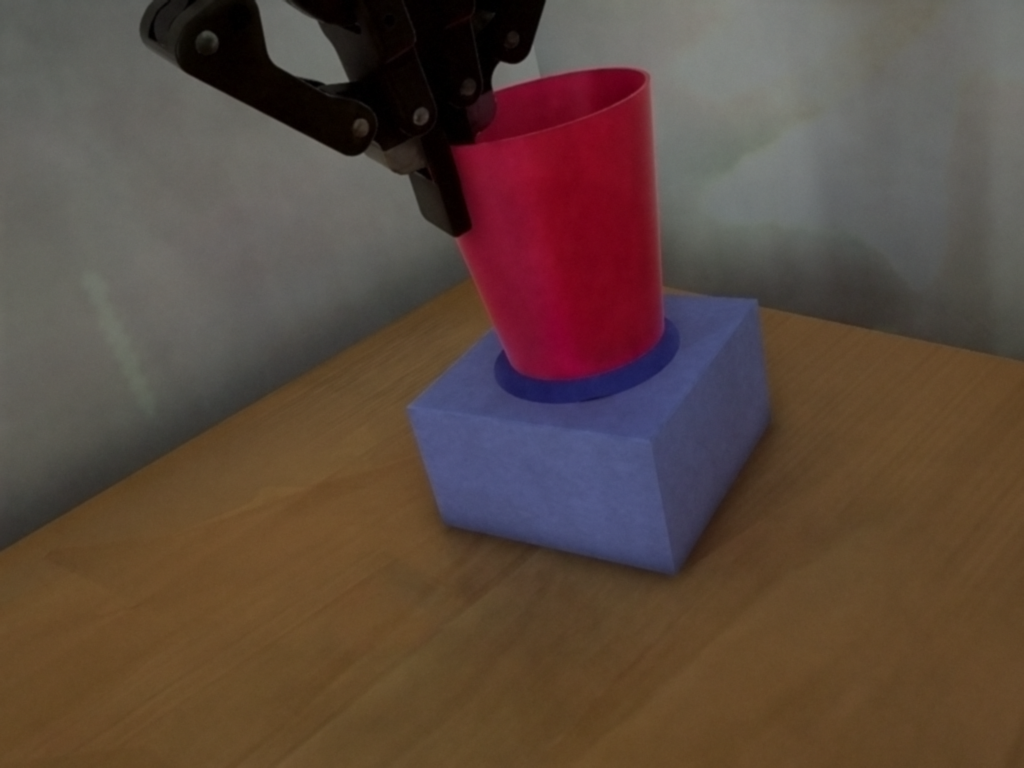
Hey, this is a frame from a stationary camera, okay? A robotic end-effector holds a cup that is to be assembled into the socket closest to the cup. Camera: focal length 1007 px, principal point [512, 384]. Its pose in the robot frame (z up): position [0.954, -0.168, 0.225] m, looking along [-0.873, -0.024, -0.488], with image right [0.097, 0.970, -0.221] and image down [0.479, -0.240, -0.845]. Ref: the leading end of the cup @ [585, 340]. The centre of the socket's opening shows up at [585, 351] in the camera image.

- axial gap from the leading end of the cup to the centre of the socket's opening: 4.0 mm
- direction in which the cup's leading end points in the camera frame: [0.24, 0.86, 0.45]
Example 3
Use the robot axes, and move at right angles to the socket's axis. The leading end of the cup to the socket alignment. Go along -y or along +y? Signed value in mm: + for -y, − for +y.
1.0
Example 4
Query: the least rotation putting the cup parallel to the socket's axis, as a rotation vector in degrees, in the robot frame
[-1, 3, 0]
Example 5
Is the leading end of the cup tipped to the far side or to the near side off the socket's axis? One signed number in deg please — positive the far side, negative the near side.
-2.5
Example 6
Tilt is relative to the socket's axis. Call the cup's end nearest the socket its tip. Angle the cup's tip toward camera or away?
away
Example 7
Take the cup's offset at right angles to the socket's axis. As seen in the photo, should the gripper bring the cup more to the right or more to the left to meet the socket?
It should bring it more to the left.
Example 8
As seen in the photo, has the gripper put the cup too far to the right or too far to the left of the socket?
It has put it too far to the right.
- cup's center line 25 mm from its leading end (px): [570, 276]
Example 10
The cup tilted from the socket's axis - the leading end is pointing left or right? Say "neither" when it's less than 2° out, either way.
neither
